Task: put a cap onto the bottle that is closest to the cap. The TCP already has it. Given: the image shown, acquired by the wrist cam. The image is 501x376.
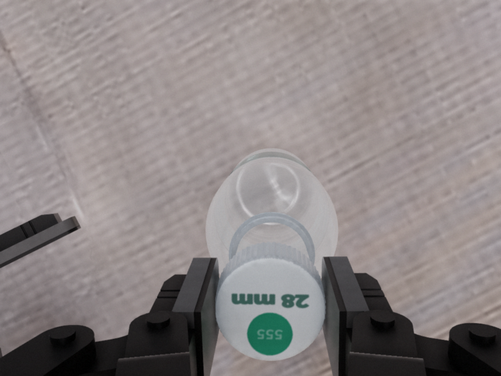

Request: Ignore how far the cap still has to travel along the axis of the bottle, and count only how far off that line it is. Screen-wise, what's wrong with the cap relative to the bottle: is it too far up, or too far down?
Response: It's too far down on the screen.

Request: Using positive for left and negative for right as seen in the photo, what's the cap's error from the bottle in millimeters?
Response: +0.7 mm

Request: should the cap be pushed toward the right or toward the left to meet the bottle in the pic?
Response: toward the right

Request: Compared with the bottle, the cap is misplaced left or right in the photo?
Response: Left

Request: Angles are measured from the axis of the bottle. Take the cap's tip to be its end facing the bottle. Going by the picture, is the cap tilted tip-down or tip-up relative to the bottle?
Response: tip-up

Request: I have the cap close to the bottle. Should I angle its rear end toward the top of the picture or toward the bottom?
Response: Top

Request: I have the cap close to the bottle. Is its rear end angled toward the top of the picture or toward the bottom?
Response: Bottom
